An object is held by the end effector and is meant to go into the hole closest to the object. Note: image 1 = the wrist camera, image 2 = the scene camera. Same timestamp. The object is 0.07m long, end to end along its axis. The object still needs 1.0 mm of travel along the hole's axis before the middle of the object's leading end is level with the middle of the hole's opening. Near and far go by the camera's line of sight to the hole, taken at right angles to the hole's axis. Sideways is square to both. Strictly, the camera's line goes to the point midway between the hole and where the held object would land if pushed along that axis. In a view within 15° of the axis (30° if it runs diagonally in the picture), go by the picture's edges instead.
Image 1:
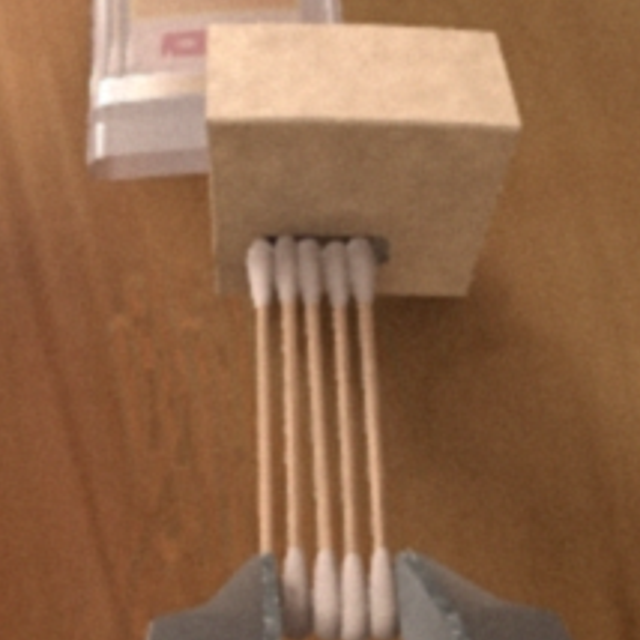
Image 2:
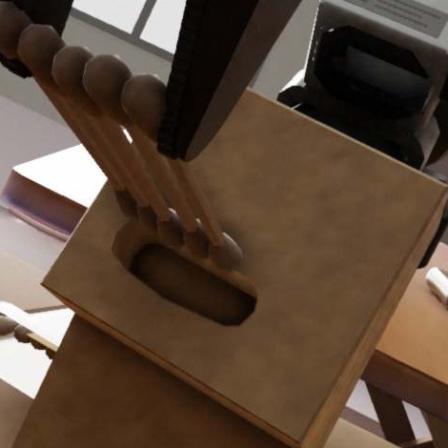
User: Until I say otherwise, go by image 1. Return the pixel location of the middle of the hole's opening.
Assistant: (323, 252)
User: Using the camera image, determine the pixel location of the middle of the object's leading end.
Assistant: (311, 239)
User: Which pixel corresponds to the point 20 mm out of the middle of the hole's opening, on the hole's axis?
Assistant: (330, 348)
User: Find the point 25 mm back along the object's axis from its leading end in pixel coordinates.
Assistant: (318, 365)
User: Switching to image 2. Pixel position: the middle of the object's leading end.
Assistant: (183, 238)
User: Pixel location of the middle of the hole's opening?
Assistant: (181, 274)
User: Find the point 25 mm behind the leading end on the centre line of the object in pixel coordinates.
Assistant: (153, 191)
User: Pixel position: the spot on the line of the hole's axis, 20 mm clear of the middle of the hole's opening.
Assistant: (160, 240)
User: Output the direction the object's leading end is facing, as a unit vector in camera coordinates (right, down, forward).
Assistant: [0.24, 0.31, 0.92]
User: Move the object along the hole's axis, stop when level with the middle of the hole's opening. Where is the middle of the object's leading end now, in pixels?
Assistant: (184, 240)
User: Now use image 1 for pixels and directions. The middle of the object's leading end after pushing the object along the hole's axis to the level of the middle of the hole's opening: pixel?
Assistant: (311, 235)
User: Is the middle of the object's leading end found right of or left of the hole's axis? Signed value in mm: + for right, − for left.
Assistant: -1.9
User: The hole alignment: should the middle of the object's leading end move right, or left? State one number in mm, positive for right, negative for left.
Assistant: 1.9
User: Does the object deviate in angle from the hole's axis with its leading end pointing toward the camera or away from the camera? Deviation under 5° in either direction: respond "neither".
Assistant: neither
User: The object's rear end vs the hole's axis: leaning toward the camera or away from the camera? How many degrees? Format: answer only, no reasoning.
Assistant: Away, 1°
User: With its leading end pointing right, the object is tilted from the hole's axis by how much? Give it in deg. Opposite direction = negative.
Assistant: 1
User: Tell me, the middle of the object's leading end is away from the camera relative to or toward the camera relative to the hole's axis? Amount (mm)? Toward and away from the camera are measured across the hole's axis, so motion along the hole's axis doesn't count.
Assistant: Toward, 5.0 mm
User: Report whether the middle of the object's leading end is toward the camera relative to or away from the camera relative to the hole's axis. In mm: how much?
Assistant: Toward, 5.0 mm
